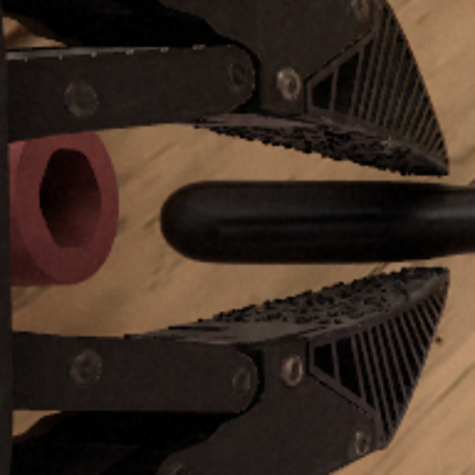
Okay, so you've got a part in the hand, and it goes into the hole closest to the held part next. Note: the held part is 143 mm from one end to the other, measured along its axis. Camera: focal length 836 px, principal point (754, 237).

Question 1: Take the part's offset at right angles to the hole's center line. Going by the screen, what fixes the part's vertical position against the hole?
Bring it higher
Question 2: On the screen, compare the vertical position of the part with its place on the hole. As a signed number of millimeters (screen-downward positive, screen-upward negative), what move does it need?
-5.0 mm
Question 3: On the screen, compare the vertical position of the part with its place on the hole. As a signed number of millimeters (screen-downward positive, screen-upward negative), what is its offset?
+5.0 mm
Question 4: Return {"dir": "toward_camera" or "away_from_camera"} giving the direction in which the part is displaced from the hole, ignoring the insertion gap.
{"dir": "away_from_camera"}
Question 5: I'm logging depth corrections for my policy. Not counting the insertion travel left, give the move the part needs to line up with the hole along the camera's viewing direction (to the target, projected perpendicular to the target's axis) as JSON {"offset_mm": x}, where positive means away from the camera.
{"offset_mm": -8.2}
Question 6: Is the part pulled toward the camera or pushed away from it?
pushed
